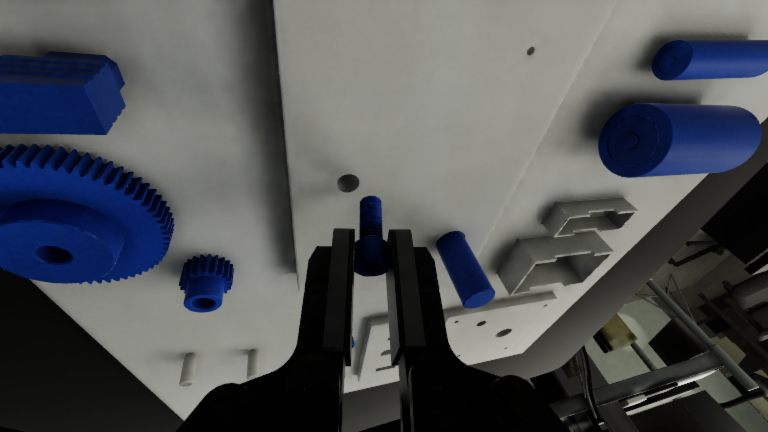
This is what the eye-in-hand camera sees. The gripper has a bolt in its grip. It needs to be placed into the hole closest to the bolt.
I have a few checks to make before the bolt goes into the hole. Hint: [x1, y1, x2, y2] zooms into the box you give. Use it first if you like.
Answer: [300, 130, 450, 280]
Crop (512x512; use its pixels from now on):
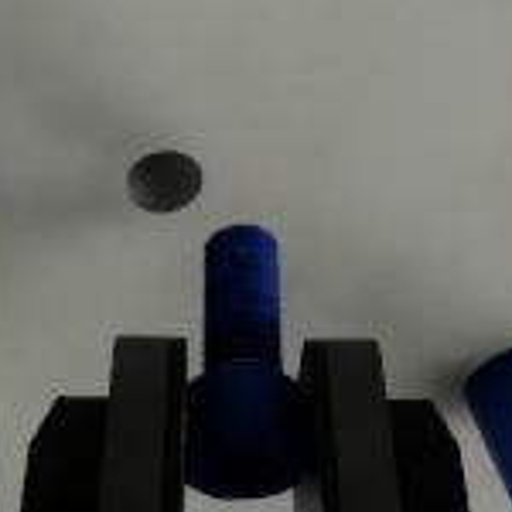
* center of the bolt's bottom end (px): (241, 247)
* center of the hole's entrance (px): (163, 183)
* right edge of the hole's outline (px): (201, 172)
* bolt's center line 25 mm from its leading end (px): (243, 441)
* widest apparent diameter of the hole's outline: 77 px
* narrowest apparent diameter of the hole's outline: 59 px
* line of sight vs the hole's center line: 39.8°
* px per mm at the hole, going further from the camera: 6.6
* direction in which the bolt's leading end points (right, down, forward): [-0.04, -0.78, 0.62]
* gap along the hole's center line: 11.1 mm
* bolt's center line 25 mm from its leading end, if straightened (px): (296, 419)
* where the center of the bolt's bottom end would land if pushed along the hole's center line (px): (221, 185)
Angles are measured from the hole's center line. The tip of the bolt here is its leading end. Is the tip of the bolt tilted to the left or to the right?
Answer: The tip is tilted to the right.
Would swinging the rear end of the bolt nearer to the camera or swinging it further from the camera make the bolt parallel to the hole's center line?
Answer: nearer
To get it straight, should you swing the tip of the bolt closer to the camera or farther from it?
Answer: farther
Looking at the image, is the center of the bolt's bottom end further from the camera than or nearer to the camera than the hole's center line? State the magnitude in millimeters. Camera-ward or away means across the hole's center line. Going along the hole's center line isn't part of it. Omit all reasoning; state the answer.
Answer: further, 2.7 mm
